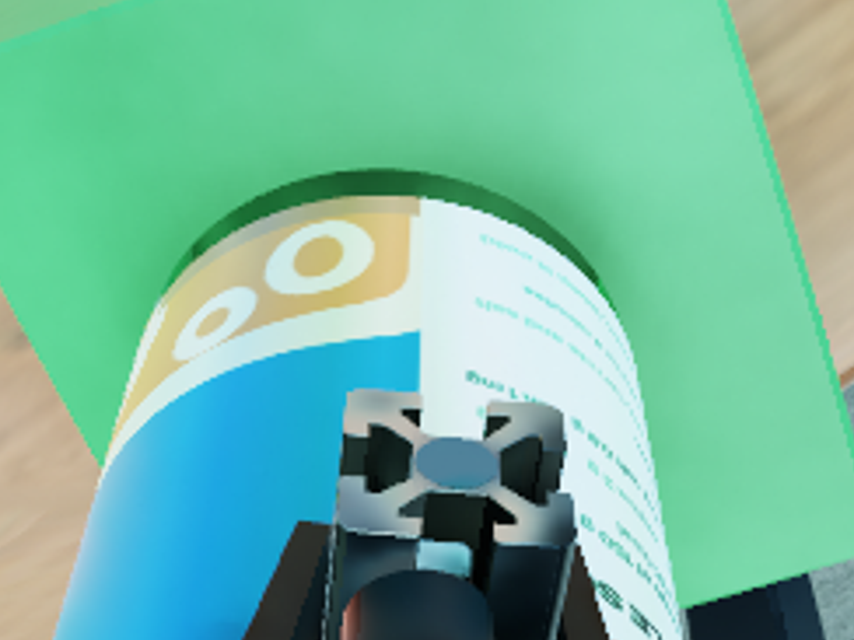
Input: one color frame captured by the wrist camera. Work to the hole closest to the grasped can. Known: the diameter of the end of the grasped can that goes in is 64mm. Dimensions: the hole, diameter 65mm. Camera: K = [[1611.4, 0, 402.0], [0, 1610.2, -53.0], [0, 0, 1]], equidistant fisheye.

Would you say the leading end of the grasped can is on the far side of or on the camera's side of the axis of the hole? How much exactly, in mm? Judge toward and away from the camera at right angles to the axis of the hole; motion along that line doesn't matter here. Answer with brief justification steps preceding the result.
Leading end at [385, 414], hole at [385, 381]
Gap along the axis ≈ 13.4 mm
Pushed straight in, it lands at [389, 355]
Its miss has a component of 25.4 px towards the camera
Scale that way ≈ 6.07 px/mm
Offset = 25.4 / 6.07 = 4.2 mm
Final answer: 4.2 mm to the camera's side

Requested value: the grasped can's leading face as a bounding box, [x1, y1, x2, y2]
[135, 193, 638, 598]

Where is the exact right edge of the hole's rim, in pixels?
[625, 396]

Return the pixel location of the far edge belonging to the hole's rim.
[371, 559]

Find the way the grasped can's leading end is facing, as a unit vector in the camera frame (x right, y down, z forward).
[0.02, -0.33, 0.94]
